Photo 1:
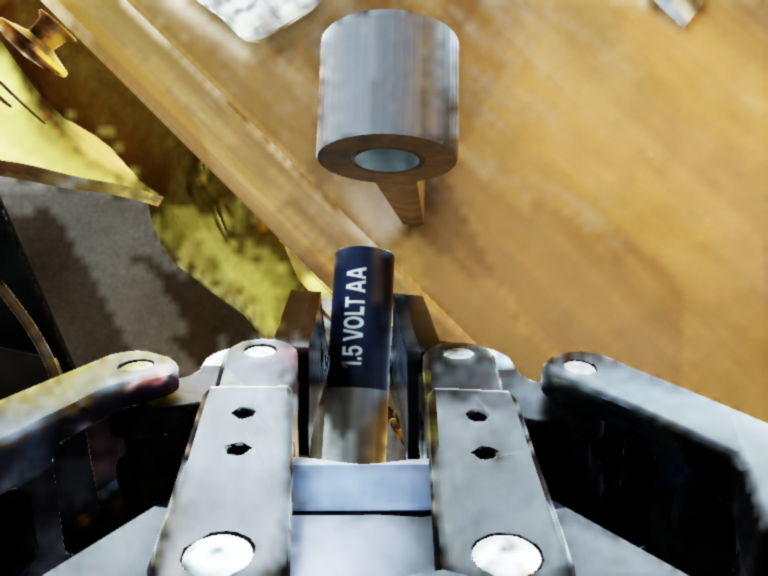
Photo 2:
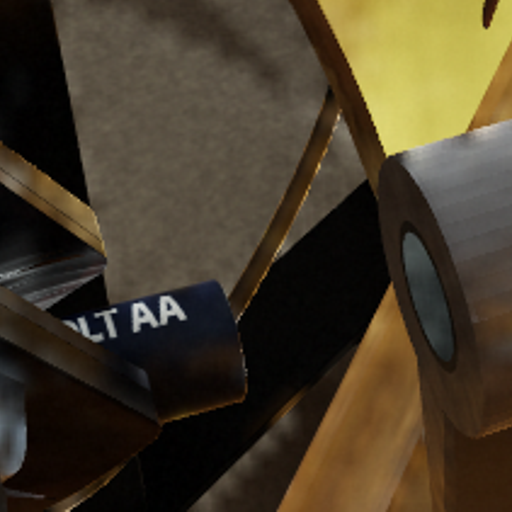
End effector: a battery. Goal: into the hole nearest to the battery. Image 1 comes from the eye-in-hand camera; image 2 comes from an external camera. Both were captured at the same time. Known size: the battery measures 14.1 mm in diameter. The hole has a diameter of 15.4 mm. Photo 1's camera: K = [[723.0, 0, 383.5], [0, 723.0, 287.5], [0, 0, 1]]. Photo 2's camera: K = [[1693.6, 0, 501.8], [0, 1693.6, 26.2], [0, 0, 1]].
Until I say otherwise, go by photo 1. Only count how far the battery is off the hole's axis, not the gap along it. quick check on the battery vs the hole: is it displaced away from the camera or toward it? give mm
away from the camera, 3 mm
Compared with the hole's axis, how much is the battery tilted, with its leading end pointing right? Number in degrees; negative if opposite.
1
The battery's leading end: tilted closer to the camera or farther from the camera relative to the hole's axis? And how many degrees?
farther, 3 degrees
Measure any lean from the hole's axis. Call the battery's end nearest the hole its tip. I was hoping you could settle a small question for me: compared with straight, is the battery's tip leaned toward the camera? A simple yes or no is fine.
No
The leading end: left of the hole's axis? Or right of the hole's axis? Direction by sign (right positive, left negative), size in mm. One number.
-5
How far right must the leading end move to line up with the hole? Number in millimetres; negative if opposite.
5
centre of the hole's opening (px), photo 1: (387, 160)
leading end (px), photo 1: (365, 253)
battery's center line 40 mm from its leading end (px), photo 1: (355, 425)
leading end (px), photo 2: (232, 338)
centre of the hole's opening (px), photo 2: (427, 296)
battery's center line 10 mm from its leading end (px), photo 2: (145, 361)
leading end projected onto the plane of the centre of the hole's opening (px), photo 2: (412, 280)
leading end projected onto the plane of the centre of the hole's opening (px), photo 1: (367, 164)
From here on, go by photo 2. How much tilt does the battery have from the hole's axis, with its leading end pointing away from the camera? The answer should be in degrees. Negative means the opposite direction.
2
